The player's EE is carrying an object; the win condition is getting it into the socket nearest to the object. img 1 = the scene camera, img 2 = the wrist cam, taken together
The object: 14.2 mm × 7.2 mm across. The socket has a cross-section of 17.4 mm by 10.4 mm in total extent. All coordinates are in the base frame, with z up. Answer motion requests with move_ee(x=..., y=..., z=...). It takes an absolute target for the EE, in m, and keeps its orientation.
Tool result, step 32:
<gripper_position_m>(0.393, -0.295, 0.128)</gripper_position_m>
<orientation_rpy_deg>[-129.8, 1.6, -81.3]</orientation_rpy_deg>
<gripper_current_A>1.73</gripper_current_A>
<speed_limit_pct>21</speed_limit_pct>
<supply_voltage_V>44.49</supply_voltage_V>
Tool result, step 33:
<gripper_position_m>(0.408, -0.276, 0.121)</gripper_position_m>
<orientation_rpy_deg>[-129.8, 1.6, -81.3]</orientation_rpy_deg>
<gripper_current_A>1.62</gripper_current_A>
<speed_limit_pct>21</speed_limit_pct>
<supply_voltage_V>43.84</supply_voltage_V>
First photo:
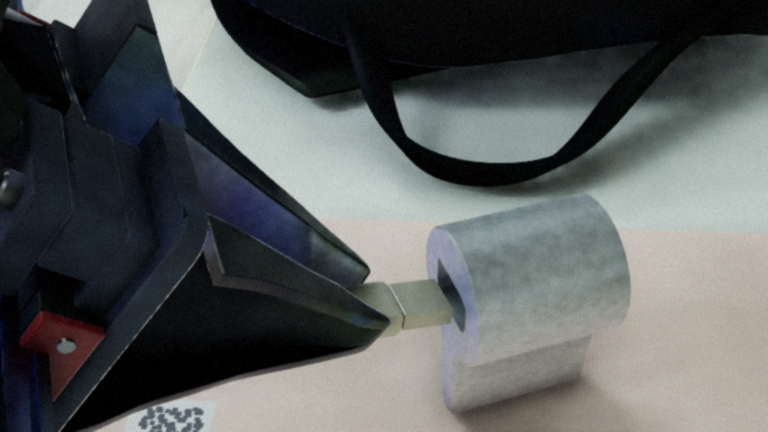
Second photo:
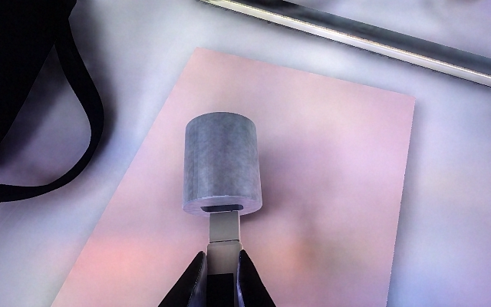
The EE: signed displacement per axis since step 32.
(0.015, 0.019, -0.007)
